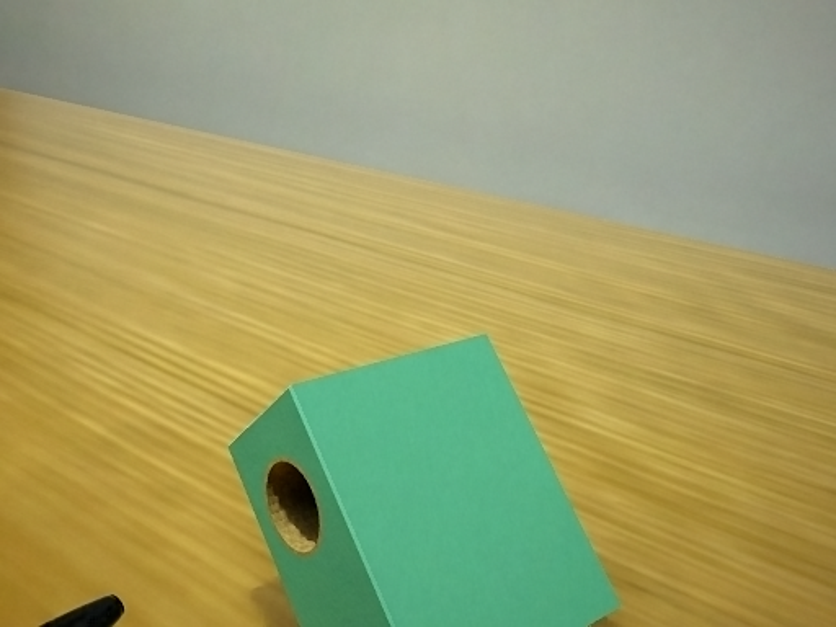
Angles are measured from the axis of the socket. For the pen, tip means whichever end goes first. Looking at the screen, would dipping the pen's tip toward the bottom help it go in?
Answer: Yes
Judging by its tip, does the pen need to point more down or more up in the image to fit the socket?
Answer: down
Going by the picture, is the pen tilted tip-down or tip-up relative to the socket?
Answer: tip-up
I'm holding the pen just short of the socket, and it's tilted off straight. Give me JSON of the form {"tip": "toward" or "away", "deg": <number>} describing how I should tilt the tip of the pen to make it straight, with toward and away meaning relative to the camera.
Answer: {"tip": "toward", "deg": 6.6}
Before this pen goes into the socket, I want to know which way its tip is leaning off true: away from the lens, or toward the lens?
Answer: Away from the lens
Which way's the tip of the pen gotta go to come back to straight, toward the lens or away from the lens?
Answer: Toward
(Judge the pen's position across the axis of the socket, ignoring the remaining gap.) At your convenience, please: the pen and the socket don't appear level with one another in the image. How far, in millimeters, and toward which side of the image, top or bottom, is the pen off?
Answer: Toward the bottom, 4.7 mm
